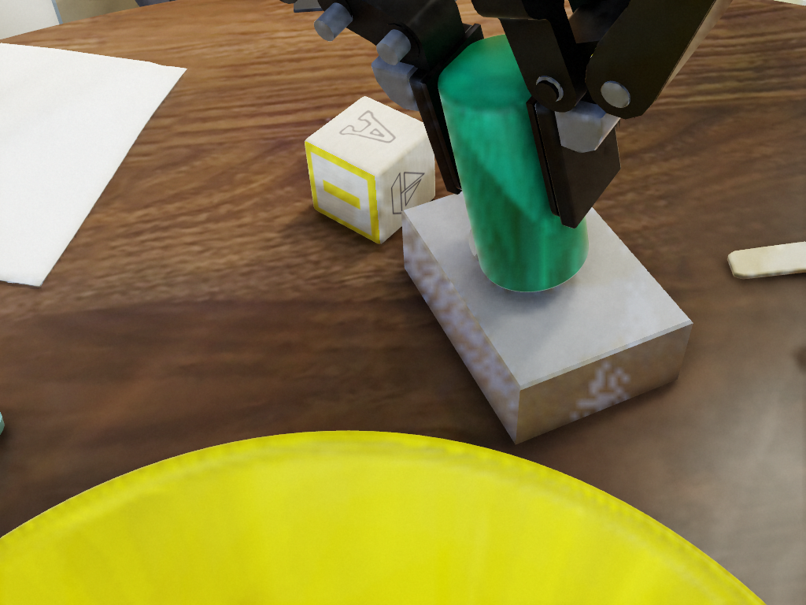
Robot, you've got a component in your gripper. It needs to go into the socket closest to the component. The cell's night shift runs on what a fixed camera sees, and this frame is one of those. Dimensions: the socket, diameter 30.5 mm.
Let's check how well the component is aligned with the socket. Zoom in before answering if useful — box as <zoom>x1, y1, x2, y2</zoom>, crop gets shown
<zoom>320, 0, 760, 440</zoom>
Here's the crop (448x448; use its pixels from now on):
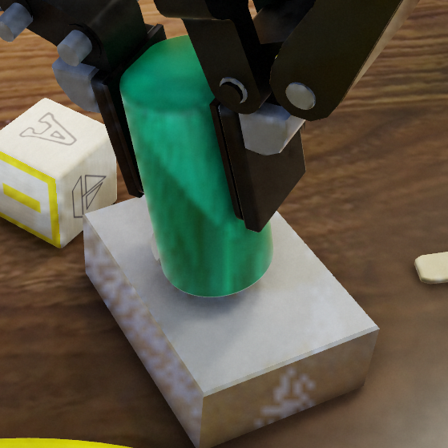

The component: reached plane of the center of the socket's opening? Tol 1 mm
No
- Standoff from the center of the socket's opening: 7.6 mm
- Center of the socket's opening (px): (206, 243)
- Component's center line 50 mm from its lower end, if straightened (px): (230, 99)
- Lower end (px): (217, 257)
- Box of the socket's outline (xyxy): [151, 206, 261, 283]
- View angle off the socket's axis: 46°

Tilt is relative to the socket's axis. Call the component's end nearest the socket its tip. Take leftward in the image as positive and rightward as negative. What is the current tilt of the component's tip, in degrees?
-10°

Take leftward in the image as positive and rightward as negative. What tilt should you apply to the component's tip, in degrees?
10°
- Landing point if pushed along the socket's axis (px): (215, 277)

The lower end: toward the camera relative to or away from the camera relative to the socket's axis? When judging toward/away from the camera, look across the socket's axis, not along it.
Toward

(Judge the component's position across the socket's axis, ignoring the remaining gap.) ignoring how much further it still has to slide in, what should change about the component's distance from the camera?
make it farther
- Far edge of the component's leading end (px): (219, 218)
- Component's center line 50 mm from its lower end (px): (190, 103)
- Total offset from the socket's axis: 13.2 mm
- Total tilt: 10°
